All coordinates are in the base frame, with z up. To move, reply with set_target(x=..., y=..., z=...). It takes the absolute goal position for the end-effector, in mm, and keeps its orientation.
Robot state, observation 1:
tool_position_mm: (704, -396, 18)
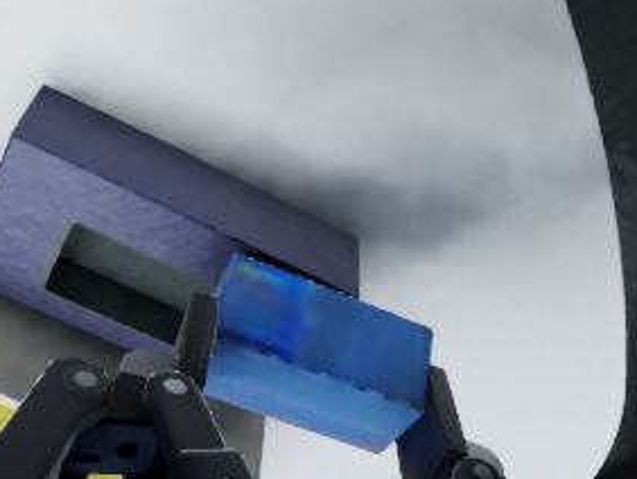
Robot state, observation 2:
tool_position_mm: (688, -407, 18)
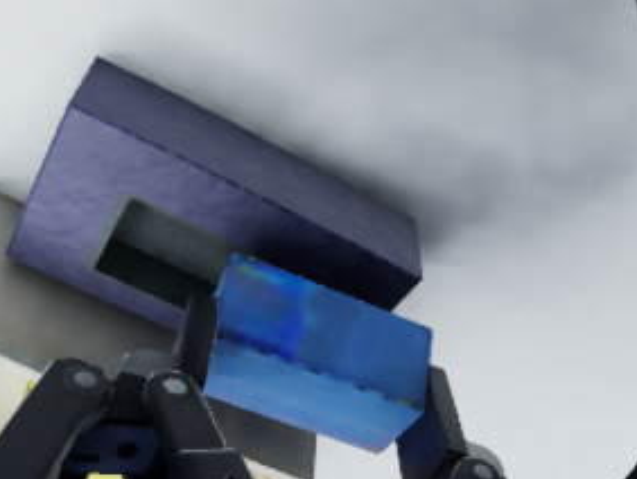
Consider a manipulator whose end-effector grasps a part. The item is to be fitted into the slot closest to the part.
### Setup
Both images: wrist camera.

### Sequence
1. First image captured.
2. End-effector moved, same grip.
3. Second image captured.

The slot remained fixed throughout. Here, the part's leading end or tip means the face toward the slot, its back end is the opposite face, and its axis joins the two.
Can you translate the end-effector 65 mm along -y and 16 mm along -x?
set_target(x=672, y=-472, z=18)
